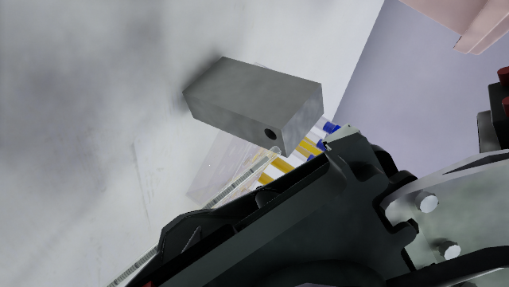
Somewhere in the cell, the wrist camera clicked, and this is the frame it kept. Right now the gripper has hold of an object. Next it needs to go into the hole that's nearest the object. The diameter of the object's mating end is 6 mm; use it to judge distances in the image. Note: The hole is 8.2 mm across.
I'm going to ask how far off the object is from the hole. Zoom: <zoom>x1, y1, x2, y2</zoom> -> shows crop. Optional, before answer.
<zoom>220, 100, 320, 200</zoom>
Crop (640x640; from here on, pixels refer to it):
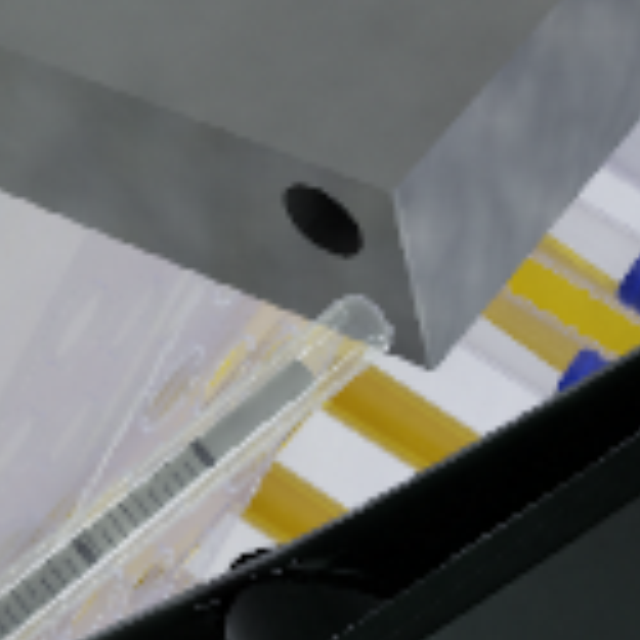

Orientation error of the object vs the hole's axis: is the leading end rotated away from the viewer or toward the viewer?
Toward

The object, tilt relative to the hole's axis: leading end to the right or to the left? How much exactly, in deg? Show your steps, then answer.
Leading end at (378, 312)
30 mm back along its center line: (105, 534)
If it were straight, that would be at (166, 562)
The difference has a component of 63.0 px to the left
At about 12.23 px/mm, that's 63.0 / 12.23 = 5.2 mm
Its tail end leans asin(5.2 / 30) = 10° that way, so its leading end points to the right
Final answer: Right, 10°

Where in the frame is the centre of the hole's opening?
(322, 221)

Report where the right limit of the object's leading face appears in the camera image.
(400, 338)

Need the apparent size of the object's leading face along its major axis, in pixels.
66 px

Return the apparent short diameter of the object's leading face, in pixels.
12 px

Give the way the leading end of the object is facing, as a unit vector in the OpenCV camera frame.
[0.77, -0.62, 0.14]

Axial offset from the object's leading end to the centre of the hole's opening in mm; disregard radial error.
2.8 mm

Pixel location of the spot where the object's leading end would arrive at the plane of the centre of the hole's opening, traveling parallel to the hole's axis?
(397, 291)
